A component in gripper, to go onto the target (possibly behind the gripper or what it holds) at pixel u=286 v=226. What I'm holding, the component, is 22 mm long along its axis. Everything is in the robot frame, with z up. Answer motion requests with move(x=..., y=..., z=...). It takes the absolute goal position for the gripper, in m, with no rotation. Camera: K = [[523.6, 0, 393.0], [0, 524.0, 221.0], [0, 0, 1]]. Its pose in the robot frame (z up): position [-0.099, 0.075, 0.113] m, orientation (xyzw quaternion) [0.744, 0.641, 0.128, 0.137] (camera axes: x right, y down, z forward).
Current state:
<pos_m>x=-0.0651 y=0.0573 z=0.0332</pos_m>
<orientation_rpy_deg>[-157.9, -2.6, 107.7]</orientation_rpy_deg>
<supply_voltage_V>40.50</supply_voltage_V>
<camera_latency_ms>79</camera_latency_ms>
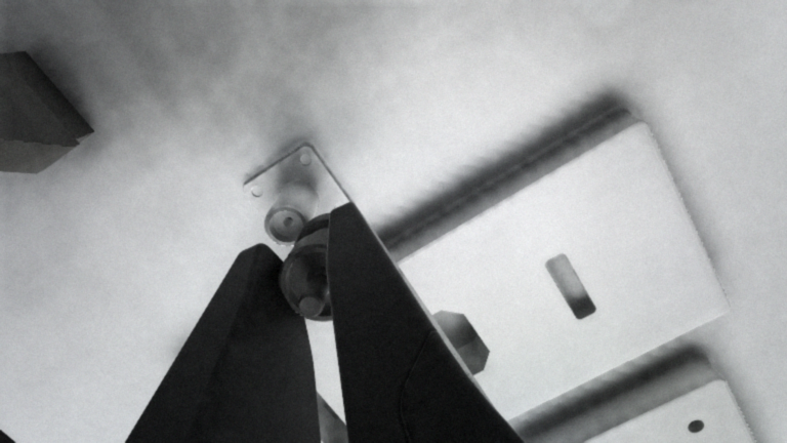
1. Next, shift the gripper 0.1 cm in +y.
move(x=-0.0651, y=0.0583, z=0.0332)
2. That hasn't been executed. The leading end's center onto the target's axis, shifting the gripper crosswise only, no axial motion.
move(x=-0.0703, y=0.0489, z=0.0332)
